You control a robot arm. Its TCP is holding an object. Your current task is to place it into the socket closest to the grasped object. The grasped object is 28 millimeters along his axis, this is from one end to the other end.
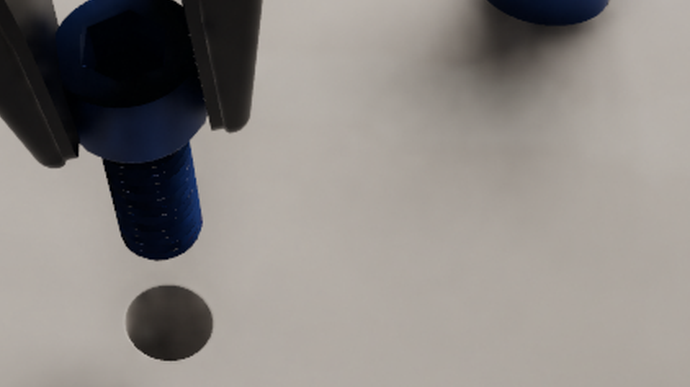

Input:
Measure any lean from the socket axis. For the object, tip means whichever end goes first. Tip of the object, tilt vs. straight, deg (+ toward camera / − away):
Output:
-7°
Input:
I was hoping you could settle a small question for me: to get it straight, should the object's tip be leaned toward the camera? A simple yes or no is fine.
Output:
Yes
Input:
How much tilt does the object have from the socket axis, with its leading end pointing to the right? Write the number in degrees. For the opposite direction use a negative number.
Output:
5
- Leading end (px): (161, 226)
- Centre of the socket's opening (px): (168, 321)
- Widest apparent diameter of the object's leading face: 84 px
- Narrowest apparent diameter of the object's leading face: 73 px
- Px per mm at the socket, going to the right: 9.5
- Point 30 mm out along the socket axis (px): (161, 128)
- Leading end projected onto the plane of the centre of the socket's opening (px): (165, 321)
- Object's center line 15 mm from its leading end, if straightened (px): (157, 121)
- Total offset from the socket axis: 0 mm
